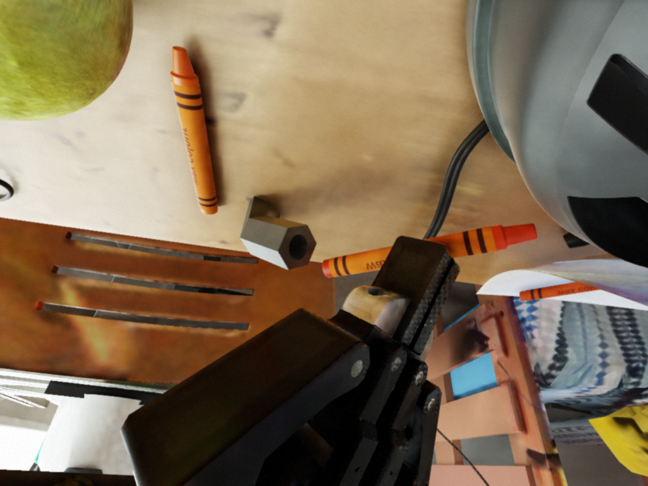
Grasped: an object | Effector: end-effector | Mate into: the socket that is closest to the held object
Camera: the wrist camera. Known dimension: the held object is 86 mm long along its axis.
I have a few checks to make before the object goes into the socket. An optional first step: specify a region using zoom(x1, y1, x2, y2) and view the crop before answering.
zoom(270, 190, 390, 310)
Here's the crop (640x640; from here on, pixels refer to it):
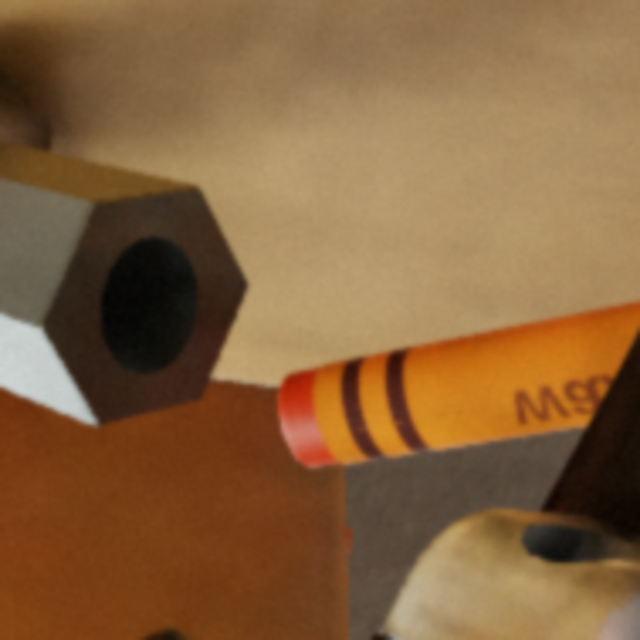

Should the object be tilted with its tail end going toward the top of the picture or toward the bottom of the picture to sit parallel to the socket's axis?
Down

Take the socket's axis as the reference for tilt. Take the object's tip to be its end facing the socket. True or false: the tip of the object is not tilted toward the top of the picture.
True

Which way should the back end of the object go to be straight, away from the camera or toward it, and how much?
Toward the camera, 6 degrees.

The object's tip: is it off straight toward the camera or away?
Toward, by 6°.

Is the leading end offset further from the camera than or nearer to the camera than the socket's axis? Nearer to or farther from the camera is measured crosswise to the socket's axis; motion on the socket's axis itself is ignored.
Further
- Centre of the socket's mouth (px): (150, 306)
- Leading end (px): (296, 421)
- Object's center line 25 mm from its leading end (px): (542, 377)
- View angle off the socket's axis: 39°
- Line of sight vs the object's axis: 55°
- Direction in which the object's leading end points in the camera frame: [-0.80, 0.19, 0.57]
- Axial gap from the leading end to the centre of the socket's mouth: 3 mm
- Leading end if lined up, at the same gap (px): (174, 313)
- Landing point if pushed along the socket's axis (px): (272, 412)
